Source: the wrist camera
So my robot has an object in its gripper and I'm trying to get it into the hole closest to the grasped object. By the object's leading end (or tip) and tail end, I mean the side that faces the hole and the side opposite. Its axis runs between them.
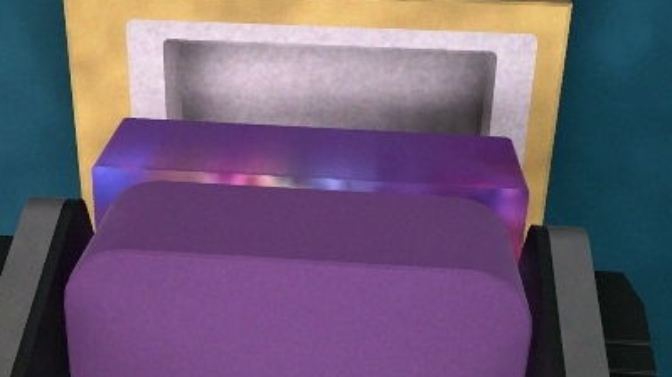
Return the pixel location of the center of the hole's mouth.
(325, 125)
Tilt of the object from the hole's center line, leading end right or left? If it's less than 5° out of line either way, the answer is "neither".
neither
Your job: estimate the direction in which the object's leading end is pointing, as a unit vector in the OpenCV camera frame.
[0.07, -0.42, 0.91]
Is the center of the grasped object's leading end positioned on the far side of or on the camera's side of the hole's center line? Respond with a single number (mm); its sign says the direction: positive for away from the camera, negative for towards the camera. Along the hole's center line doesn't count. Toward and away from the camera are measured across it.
3
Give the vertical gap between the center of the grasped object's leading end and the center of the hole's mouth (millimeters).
33 mm
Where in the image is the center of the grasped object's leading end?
(311, 215)
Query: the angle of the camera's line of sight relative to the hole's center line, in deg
22°
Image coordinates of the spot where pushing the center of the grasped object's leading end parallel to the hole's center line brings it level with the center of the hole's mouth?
(325, 138)
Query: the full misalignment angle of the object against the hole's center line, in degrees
1°
